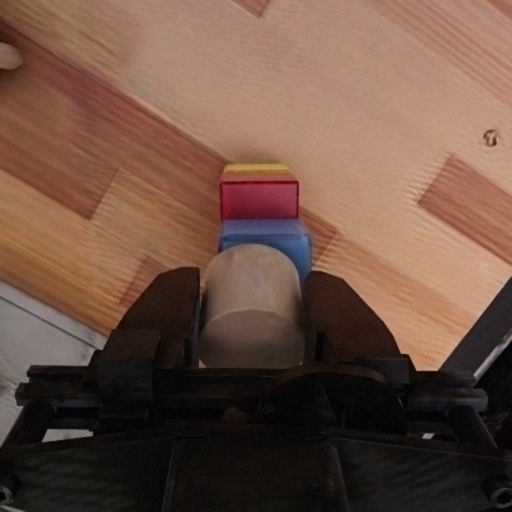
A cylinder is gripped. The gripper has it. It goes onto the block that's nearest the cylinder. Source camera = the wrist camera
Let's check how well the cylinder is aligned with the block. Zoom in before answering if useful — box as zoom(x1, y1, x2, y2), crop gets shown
zoom(100, 180, 320, 400)
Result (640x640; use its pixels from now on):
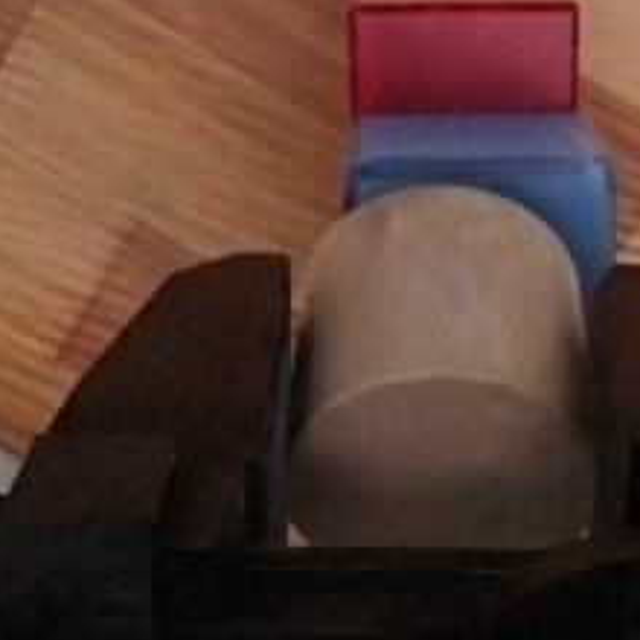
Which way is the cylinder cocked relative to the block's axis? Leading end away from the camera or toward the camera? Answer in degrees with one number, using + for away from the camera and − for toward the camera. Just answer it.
-21
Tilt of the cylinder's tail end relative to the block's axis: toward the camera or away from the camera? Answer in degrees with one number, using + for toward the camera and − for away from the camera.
-21
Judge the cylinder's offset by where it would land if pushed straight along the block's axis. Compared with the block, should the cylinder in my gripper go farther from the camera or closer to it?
It should go farther from the camera.
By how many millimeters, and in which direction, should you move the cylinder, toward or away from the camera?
2.0 mm away from the camera
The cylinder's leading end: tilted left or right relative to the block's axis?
Right
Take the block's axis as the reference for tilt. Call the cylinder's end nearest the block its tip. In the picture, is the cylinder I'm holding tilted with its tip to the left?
No
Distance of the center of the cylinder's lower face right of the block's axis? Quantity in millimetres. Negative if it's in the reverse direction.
-4.3
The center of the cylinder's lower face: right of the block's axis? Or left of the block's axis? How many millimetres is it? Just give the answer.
4.3 mm left
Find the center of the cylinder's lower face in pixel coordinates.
[440, 294]
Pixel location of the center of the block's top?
[480, 291]
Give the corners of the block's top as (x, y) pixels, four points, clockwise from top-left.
[341, 164], [619, 161], [613, 411], [347, 415]
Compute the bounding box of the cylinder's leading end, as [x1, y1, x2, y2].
[303, 182, 578, 395]
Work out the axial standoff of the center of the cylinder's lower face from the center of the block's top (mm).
6.1
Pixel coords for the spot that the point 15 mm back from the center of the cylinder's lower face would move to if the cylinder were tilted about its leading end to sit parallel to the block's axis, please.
[444, 341]
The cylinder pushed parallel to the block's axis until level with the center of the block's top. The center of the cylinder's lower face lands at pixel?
[439, 278]
